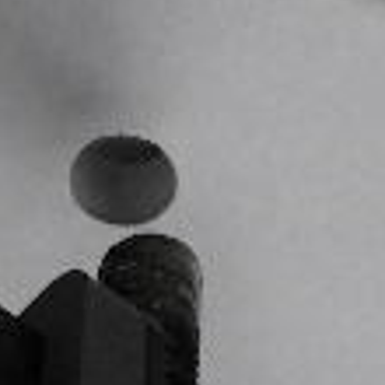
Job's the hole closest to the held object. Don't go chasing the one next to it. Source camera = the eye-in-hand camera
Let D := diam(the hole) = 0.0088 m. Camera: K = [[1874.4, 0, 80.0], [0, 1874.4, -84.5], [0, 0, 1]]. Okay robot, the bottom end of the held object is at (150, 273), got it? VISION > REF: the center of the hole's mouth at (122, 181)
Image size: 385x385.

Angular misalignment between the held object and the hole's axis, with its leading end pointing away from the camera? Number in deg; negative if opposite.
0
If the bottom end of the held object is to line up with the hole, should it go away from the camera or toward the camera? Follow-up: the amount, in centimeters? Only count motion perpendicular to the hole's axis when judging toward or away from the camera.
Toward, 0.15 cm
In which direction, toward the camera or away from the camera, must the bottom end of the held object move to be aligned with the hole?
Toward
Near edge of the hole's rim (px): (126, 136)
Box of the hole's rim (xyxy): [69, 136, 175, 226]
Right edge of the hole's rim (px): (175, 186)
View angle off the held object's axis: 37 deg
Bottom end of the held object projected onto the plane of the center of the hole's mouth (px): (155, 199)
